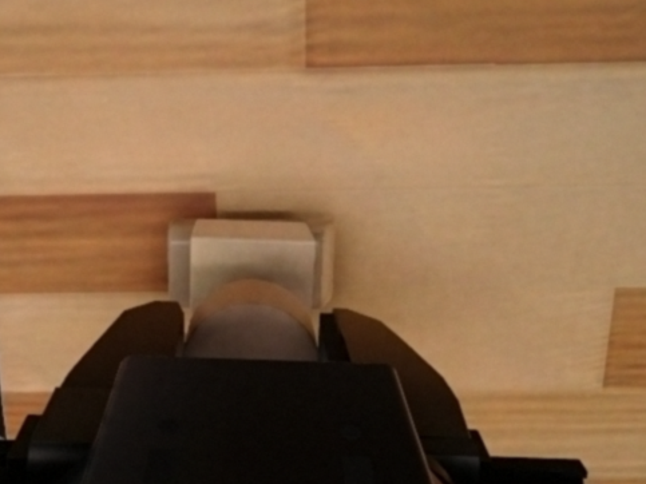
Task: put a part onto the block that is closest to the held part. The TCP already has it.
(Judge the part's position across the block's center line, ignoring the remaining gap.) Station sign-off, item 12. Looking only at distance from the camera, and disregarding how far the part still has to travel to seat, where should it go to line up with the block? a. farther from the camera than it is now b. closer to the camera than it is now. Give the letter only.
b
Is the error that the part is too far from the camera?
Yes
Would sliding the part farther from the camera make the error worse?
Yes
